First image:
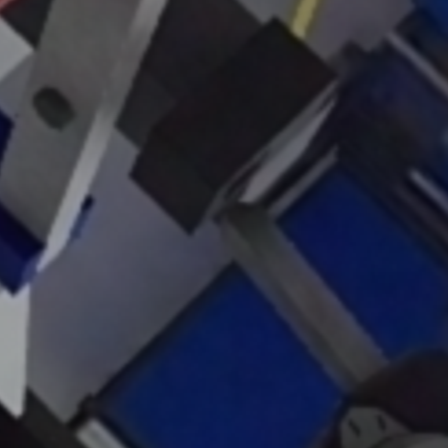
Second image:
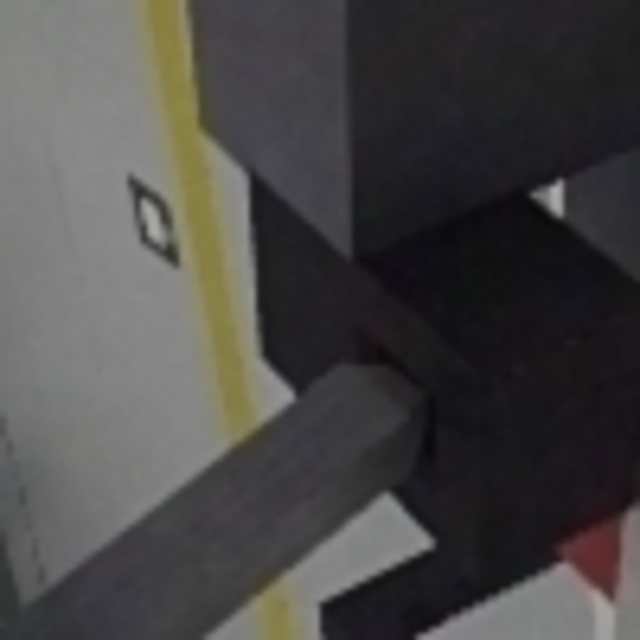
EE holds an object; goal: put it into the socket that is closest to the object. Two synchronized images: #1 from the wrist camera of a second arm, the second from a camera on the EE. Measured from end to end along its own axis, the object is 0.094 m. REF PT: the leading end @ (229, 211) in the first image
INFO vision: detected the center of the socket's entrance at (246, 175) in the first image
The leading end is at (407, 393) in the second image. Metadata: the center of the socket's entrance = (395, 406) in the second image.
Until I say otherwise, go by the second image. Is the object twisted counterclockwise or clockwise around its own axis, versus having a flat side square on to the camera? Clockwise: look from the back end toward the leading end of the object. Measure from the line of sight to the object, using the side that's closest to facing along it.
Counterclockwise

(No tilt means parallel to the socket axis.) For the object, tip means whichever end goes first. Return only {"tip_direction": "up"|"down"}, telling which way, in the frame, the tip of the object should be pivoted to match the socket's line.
{"tip_direction": "down"}

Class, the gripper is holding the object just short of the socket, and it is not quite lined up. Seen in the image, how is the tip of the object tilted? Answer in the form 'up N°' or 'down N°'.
up 12°

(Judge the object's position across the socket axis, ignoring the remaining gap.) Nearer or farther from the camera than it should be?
nearer

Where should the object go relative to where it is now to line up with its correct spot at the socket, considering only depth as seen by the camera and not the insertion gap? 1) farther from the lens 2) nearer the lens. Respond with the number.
1

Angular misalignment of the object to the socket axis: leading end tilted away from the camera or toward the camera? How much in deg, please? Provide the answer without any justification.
Away, 2°

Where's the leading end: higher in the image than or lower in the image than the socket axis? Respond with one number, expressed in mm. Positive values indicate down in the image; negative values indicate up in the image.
-0.6

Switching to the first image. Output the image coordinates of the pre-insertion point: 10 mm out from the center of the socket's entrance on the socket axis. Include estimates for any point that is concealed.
(278, 206)

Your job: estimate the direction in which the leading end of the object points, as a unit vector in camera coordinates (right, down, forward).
[-0.62, -0.73, 0.27]

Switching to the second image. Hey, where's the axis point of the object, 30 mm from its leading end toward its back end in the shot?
(167, 582)

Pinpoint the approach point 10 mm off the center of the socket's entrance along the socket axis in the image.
(309, 446)

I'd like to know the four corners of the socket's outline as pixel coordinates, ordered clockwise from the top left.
(359, 326), (432, 397), (431, 486), (361, 414)

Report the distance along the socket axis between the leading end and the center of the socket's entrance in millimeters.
2.4 mm

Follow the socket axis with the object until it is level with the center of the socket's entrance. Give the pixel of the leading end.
(428, 383)

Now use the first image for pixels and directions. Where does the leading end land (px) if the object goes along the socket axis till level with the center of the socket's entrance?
(222, 203)

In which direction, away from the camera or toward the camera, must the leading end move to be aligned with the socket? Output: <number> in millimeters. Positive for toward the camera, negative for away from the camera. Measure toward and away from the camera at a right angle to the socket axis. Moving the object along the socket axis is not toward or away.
4.5

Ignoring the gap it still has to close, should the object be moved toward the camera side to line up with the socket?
Yes
